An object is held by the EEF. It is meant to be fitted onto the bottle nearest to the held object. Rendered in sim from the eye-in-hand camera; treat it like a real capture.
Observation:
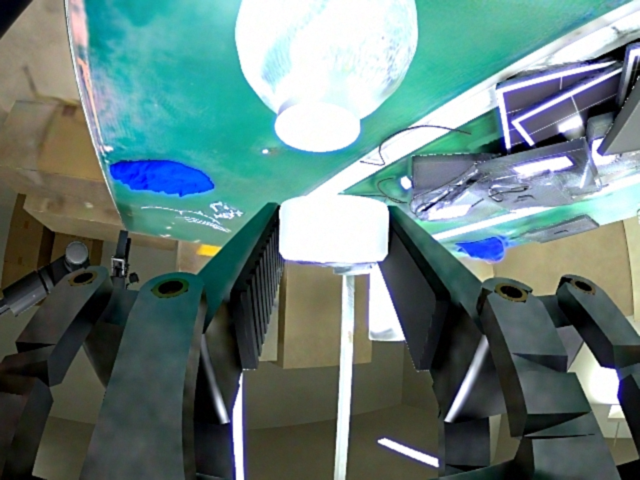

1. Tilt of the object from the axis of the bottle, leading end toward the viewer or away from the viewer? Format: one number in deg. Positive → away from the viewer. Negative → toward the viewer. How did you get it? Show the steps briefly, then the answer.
If it were straight, the object would be seen about 69° from end-on
It's seen about 78° from end-on
Its tail end leans 78 - 69 = 9° away from the viewer, so its leading end points toward the viewer
So: -9
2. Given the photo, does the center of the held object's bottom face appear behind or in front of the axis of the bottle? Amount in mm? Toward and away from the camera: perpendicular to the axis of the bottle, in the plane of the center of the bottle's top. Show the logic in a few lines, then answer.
Leading end at (334, 208), bottle at (317, 129)
Gap along the axis ≈ 28.3 mm
Pushed straight on, it lands at (335, 136)
Its miss has a component of 6.5 px away from the viewer
Scale that way ≈ 1.55 px/mm
Offset = 6.5 / 1.55 = 4.2 mm
So: 4.2 mm behind
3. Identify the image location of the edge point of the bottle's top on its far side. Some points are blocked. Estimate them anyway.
(317, 151)
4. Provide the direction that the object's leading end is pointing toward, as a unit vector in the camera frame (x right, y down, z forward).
[0.03, -0.99, 0.11]
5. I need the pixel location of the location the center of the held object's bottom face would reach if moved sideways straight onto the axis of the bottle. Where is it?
(314, 202)
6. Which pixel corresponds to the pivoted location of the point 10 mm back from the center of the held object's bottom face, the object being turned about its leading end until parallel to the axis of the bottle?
(333, 237)
